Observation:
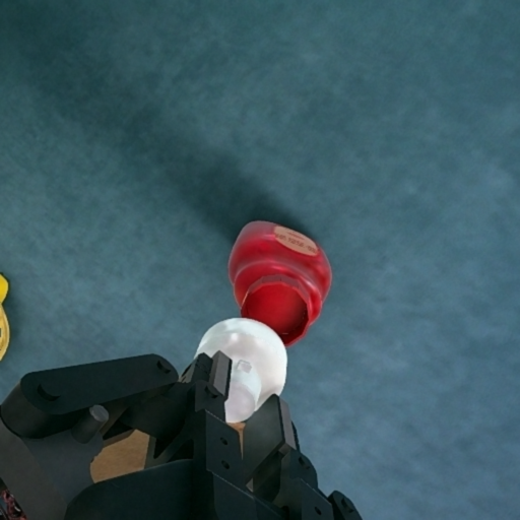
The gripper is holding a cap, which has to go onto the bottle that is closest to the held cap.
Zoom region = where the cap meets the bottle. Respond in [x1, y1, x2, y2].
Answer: [110, 230, 340, 460]
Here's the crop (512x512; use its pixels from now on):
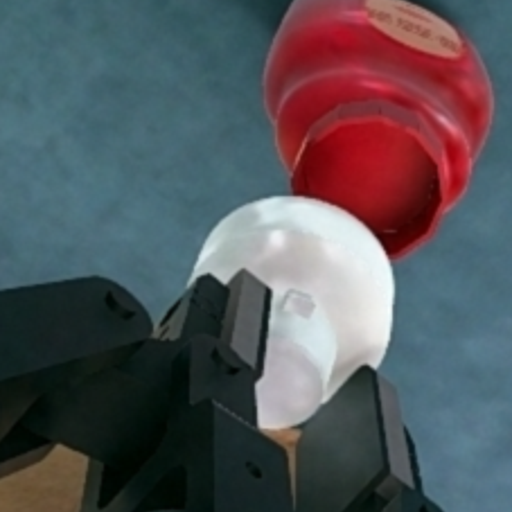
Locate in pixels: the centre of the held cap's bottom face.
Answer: [295, 282]
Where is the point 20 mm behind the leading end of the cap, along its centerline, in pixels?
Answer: [281, 339]
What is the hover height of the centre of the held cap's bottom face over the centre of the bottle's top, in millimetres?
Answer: 21.3
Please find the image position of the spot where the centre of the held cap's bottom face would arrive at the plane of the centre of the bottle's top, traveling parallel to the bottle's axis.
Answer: [303, 242]
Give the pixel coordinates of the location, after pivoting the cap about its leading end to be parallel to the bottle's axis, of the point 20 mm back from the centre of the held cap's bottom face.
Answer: [285, 327]
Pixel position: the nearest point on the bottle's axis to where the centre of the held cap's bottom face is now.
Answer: [367, 226]
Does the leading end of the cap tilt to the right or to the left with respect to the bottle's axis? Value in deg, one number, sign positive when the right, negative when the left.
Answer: 1.3
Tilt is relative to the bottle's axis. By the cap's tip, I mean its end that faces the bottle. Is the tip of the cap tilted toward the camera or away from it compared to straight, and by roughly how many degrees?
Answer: Toward the camera, 7.6°
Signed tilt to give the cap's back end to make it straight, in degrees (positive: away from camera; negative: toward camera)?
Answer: -7.6°
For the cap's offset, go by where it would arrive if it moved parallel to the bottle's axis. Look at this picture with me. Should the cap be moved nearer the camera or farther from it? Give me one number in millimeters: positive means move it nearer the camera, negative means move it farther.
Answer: +14.9 mm
